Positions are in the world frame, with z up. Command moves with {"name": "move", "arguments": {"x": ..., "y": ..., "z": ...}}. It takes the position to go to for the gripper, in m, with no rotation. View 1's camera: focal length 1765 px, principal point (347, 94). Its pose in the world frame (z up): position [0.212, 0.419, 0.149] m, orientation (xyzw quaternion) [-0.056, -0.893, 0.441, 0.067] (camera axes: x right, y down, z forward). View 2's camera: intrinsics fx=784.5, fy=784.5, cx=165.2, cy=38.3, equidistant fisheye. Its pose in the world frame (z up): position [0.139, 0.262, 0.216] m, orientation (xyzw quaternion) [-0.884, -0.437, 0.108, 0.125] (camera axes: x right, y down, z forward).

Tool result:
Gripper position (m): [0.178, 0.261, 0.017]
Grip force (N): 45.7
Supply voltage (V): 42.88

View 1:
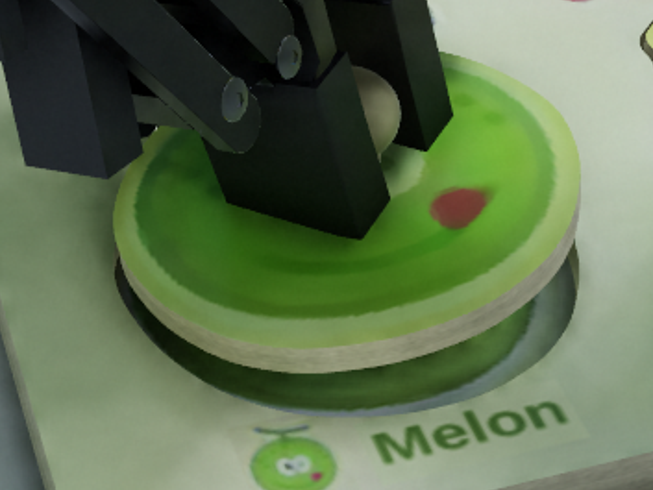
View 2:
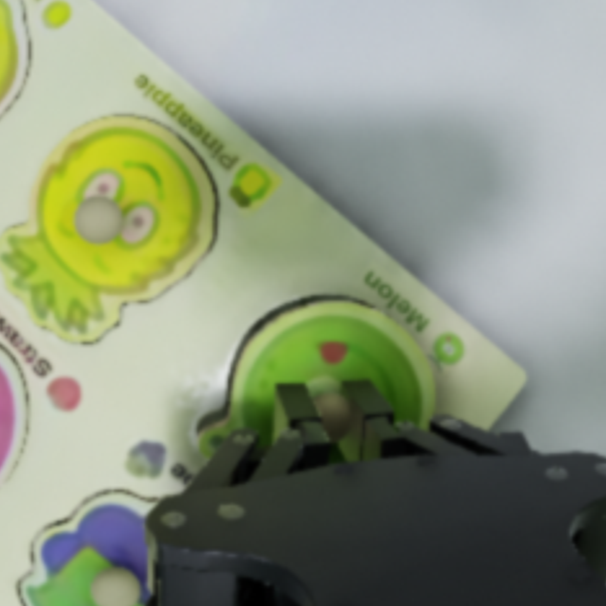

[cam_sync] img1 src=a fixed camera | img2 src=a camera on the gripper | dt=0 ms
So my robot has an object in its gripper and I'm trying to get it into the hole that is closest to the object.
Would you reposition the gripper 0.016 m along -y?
{"name": "move", "arguments": {"x": 0.178, "y": 0.245, "z": 0.017}}
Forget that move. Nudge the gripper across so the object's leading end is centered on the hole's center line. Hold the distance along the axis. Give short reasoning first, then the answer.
Now at [0.178, 0.261, 0.017]
Move by [-0.001, 0.000, 0.000]
x: 0.178 - 0.001 = 0.177
y: 0.261 + 0.000 = 0.261
z: 0.017 + 0.000 = 0.017
Final answer: {"name": "move", "arguments": {"x": 0.177, "y": 0.261, "z": 0.017}}
